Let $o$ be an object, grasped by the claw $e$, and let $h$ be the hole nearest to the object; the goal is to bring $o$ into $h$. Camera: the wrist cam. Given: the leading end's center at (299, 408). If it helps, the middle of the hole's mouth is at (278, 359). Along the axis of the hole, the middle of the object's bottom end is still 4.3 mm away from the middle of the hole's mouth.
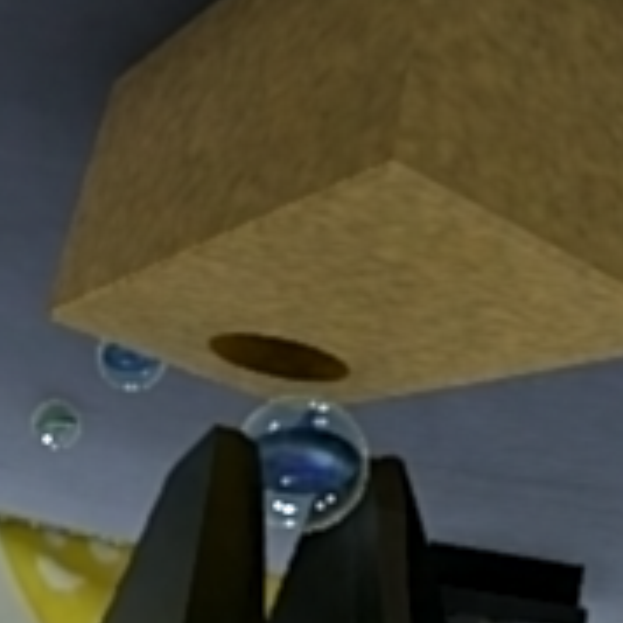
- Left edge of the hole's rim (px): (207, 343)
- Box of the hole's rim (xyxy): [207, 332, 350, 382]
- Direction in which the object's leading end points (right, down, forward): [0.00, -0.73, 0.68]
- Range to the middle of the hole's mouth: 11.8 cm
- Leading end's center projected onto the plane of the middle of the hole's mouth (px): (307, 370)

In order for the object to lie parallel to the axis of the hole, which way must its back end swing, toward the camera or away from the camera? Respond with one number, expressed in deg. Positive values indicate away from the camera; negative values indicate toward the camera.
24

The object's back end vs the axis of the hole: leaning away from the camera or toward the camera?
Toward

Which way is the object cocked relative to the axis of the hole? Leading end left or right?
Left

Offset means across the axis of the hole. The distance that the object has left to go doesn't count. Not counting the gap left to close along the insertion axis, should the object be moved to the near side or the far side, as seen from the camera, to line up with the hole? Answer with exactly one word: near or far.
near

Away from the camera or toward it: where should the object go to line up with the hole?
Toward it
